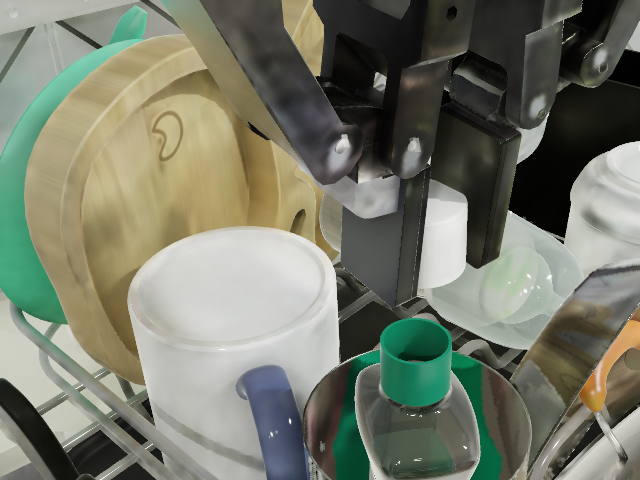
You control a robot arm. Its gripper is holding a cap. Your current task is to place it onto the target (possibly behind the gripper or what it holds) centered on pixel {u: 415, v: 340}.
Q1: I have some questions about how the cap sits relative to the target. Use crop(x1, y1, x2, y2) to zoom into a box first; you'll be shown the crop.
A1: crop(290, 180, 530, 420)
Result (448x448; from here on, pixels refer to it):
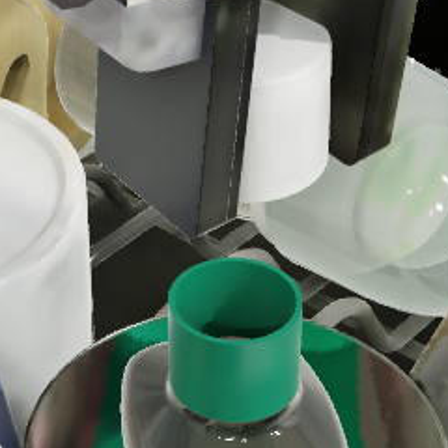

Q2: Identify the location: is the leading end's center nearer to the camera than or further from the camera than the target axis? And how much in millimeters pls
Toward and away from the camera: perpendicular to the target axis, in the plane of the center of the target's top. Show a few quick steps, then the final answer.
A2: Leading end at (240, 153), target at (235, 299)
Gap along the axis ≈ 31.6 mm
Pushed straight on, it lands at (236, 331)
Its miss has a component of 32.7 px nearer to the camera
Scale that way ≈ 4.4 px/mm
Offset = 32.7 / 4.4 = 7.4 mm
=> nearer, 7.4 mm

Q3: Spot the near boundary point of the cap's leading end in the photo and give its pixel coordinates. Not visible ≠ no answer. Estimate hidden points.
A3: (239, 204)

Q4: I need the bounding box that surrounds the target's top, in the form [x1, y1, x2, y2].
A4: [168, 257, 302, 343]

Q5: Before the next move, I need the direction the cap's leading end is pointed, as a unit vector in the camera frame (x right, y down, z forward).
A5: [0.06, 0.84, 0.53]

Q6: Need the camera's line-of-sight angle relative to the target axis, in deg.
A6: 50°

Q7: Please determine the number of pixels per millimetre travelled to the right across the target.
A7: 6.7

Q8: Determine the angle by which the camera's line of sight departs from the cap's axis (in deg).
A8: 56°
